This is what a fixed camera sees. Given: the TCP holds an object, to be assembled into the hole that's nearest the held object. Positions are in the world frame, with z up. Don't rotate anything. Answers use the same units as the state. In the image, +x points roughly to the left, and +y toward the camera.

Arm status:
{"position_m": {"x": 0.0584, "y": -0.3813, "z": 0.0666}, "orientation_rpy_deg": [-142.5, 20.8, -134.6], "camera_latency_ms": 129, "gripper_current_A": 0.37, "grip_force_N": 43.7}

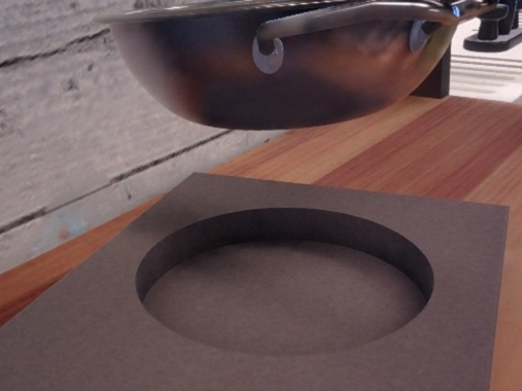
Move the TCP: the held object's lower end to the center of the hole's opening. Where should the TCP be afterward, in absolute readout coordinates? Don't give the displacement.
{"x": 0.0598, "y": -0.3613, "z": 0.0301}
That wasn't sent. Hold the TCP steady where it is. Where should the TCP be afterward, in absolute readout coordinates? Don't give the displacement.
{"x": 0.0584, "y": -0.3813, "z": 0.0666}
